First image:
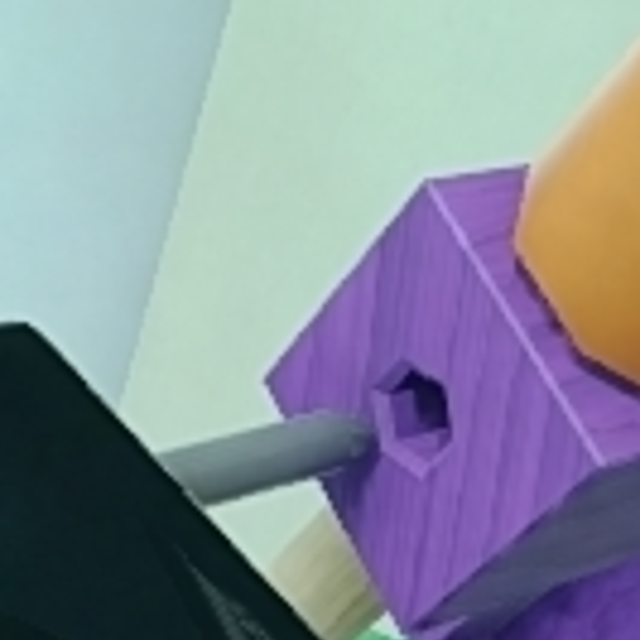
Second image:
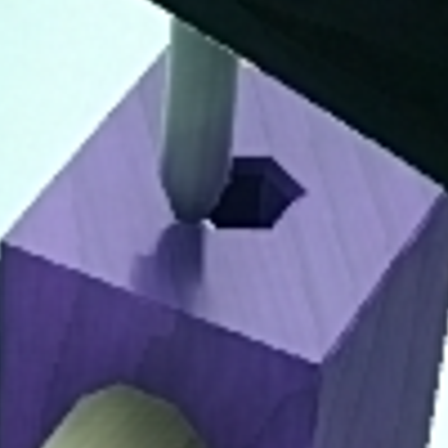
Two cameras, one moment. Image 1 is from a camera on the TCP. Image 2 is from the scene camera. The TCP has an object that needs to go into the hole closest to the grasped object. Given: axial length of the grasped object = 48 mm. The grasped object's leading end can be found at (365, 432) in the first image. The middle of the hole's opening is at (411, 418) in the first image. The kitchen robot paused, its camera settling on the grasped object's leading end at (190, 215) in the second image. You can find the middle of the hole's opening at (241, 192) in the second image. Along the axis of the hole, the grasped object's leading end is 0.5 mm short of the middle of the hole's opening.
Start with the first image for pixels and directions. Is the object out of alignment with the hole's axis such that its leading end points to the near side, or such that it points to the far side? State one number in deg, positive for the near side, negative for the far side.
0

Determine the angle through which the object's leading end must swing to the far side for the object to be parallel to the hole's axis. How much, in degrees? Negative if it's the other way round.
0
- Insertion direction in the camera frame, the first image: [0.83, -0.18, 0.53]
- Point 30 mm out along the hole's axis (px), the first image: (26, 514)
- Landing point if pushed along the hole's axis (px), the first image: (370, 430)
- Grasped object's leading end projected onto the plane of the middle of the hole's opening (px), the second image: (189, 221)

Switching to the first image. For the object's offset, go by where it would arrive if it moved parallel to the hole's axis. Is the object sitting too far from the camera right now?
Yes

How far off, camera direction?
4.4 mm too far from the camera.
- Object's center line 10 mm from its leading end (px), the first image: (251, 462)
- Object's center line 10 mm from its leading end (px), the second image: (201, 89)

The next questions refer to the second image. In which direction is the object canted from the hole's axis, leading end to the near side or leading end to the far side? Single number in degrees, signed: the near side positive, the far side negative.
0
